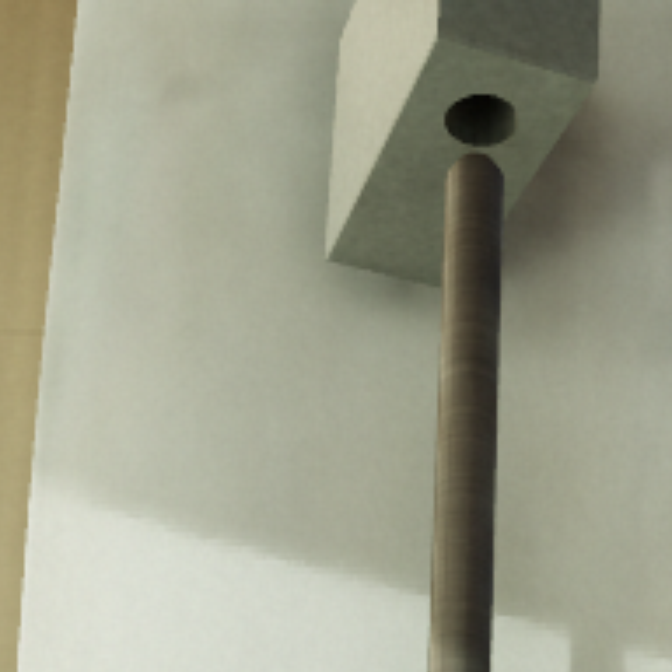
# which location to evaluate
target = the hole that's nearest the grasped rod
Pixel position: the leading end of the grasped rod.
(475, 163)
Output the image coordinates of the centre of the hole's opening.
(481, 121)
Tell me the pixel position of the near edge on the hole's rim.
(483, 94)
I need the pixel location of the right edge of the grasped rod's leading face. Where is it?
(501, 163)
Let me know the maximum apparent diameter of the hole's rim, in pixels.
74
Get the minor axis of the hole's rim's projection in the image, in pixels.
52
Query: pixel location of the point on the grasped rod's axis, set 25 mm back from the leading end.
(468, 378)
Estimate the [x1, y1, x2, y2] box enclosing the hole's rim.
[444, 94, 519, 146]
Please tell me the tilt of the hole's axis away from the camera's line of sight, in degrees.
52
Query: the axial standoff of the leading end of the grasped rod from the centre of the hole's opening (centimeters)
0.93
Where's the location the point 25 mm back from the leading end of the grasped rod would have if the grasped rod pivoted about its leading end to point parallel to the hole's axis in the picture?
(464, 384)
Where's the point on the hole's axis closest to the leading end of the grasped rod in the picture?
(478, 197)
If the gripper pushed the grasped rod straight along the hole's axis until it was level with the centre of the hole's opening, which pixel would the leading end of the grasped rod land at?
(479, 84)
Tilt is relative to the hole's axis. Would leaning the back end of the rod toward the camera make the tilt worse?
Yes
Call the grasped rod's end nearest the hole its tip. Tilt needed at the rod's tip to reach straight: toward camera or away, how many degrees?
Toward, 3°
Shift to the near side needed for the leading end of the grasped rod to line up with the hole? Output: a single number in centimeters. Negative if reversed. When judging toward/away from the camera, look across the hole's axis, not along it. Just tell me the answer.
-0.55
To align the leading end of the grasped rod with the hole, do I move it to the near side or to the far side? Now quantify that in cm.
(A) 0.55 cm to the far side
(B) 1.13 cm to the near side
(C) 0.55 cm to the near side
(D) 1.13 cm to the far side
A
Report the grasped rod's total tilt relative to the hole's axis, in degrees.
3
